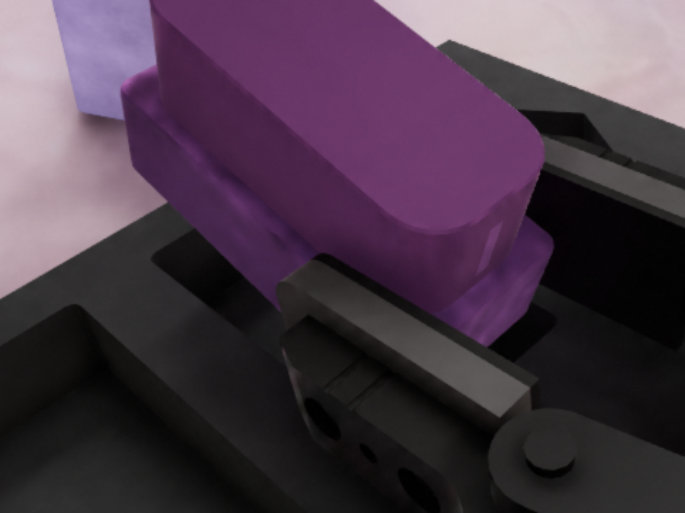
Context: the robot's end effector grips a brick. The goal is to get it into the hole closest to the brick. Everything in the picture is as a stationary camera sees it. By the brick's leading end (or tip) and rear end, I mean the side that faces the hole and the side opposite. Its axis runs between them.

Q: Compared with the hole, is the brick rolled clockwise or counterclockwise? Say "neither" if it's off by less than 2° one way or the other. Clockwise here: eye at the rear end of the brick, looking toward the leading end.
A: neither

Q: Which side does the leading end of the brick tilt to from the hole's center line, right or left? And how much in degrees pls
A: Left, 11°

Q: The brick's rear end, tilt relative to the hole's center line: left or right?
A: Right

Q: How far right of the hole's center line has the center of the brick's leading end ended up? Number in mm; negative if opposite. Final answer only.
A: -0.3

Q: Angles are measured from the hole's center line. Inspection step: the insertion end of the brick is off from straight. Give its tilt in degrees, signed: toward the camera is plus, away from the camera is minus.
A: -17°

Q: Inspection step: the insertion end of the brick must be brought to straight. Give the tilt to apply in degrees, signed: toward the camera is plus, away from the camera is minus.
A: 17°
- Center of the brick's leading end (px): (325, 234)
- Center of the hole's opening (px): (339, 286)
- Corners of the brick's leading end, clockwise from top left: (127, 163), (269, 83), (531, 308), (397, 427)
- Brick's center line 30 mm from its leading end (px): (338, 102)
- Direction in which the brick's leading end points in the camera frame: [-0.15, 0.59, 0.80]
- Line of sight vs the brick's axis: 37°
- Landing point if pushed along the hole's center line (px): (337, 284)
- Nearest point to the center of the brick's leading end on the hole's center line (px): (328, 236)
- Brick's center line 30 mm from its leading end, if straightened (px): (288, 69)
